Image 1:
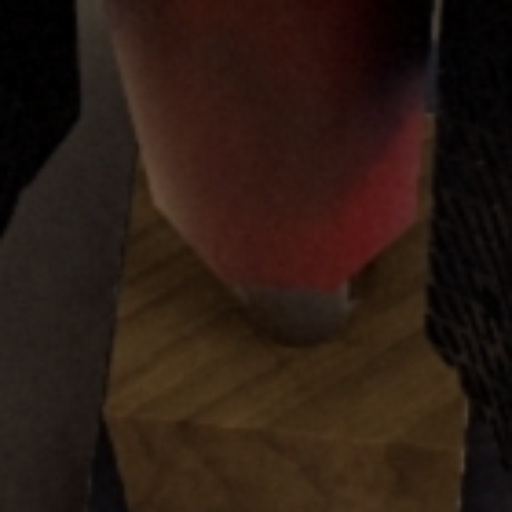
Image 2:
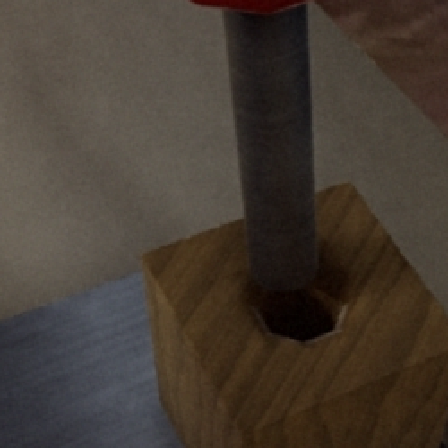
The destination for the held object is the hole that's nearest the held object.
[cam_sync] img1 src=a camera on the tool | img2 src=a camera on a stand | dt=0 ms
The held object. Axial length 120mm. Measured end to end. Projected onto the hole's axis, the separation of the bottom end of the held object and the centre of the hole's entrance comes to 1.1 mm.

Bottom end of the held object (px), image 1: [297, 300]
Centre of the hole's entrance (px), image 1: [297, 262]
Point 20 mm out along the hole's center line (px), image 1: [291, 165]
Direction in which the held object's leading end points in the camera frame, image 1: [0.10, 0.43, 0.90]
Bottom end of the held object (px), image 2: [283, 270]
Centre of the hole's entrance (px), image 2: [300, 296]
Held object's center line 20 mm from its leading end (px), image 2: [274, 137]
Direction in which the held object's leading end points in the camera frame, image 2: [0.04, 0.64, 0.77]
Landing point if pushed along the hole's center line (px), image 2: [283, 276]
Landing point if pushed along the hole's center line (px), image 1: [298, 305]
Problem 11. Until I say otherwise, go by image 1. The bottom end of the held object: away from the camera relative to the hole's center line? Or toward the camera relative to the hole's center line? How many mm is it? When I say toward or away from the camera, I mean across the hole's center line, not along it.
3.8 mm toward
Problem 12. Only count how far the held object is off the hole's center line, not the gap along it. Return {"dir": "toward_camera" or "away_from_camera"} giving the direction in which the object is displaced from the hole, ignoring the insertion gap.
{"dir": "toward_camera"}
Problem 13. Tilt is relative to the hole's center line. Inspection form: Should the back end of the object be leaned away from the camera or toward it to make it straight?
The back end should be leaned 7.7° away from the camera.
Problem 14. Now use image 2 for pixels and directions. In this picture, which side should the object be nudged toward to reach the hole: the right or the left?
It should be nudged toward the right.
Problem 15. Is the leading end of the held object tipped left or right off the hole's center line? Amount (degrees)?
4.5° right
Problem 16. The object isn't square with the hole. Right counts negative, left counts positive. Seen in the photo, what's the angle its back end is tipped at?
4.5°
